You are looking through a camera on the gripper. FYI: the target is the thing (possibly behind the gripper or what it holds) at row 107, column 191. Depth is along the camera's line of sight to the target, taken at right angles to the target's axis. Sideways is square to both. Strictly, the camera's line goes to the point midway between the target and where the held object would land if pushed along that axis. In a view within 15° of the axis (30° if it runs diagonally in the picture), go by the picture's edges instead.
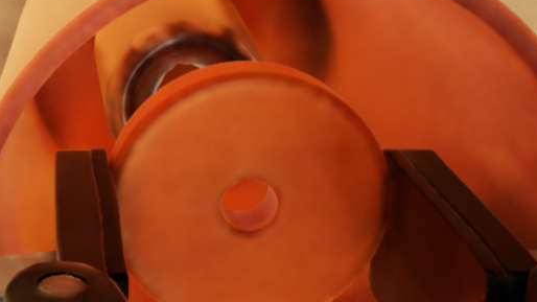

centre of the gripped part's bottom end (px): (240, 184)
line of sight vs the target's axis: 22.4°
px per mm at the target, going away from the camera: 5.9
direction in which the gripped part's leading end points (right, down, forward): [-0.04, -0.25, 0.97]
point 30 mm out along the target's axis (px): (222, 186)
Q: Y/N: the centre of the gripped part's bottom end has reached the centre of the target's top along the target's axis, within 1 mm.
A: no
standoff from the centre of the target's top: 27.3 mm
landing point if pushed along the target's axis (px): (209, 113)
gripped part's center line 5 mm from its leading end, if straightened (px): (246, 200)
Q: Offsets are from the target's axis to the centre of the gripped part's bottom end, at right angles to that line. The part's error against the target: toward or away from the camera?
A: Away
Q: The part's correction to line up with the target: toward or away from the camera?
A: Toward
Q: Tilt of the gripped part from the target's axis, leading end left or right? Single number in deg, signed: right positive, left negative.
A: -1.1
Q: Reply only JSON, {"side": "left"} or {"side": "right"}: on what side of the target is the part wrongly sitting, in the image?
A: {"side": "right"}
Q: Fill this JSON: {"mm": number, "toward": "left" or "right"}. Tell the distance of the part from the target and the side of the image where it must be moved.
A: {"mm": 2.3, "toward": "left"}
